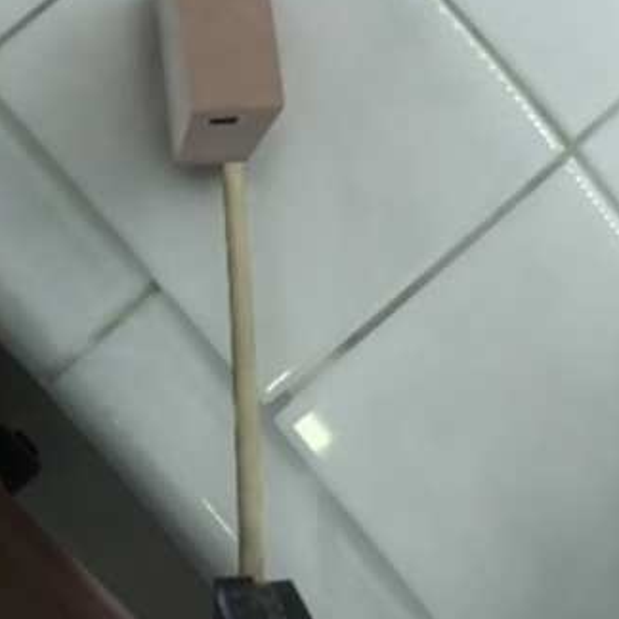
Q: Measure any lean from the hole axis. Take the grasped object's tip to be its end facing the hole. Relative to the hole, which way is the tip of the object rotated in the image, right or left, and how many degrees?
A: Right, 2 degrees

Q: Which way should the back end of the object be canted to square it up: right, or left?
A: It should be canted right.

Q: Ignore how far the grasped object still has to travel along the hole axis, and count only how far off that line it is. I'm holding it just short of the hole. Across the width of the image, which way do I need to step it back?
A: To the left.

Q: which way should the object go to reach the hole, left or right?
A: left

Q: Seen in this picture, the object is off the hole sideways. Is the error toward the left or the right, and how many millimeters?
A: Toward the right, 0.6 mm

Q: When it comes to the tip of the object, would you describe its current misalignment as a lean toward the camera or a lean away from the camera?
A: Away

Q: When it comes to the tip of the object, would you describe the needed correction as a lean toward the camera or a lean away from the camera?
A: Toward
